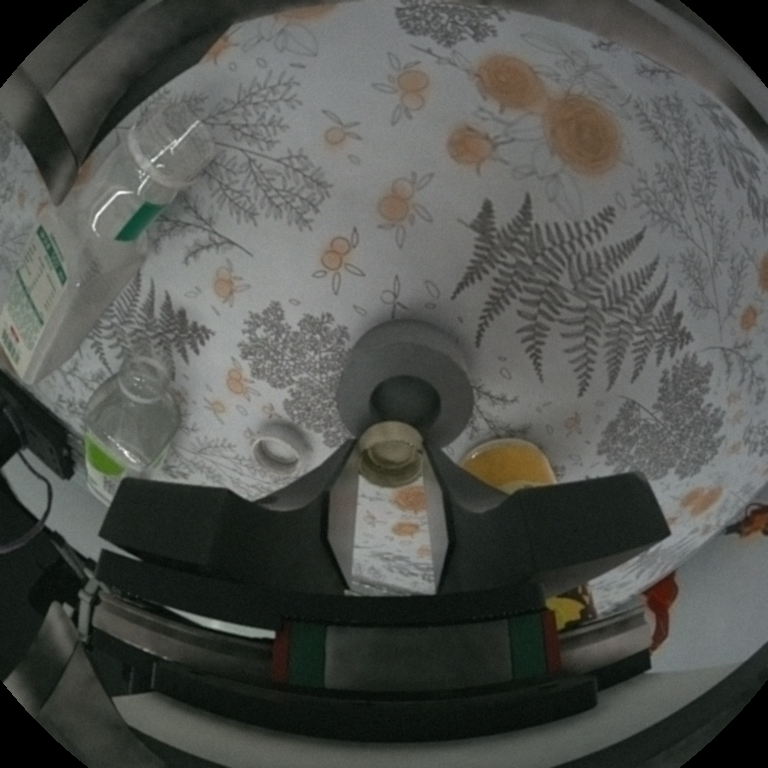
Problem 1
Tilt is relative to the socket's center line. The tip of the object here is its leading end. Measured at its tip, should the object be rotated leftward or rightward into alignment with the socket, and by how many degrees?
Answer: Rightward, 3°
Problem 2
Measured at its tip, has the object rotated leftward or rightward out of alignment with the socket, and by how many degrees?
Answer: Leftward, 3°
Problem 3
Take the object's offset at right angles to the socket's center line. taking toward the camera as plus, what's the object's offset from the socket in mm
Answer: -19 mm
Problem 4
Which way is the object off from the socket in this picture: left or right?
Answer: left
